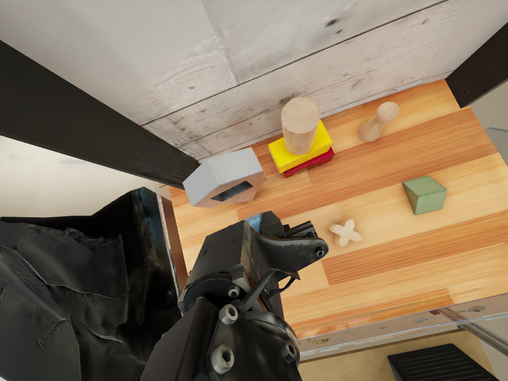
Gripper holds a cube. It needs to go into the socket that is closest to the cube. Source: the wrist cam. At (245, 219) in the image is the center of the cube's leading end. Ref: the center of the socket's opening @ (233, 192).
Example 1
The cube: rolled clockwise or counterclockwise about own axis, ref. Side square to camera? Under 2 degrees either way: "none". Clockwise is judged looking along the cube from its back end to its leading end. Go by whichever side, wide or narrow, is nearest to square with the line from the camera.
Counterclockwise
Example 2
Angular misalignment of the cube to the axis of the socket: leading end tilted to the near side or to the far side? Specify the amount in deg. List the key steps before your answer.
If it were straight, the cube would be seen about 85° from end-on
It's seen about 96° from end-on
Its back end leans 96 - 85 = 11° to the far side, so its leading end points to the near side
Answer: Near side, 11 degrees
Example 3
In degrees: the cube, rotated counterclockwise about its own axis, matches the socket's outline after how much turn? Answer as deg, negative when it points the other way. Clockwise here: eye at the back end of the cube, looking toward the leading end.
-1
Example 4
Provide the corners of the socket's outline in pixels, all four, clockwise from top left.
(209, 198), (246, 180), (253, 186), (222, 201)
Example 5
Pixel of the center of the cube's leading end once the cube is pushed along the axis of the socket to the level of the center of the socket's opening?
(233, 193)
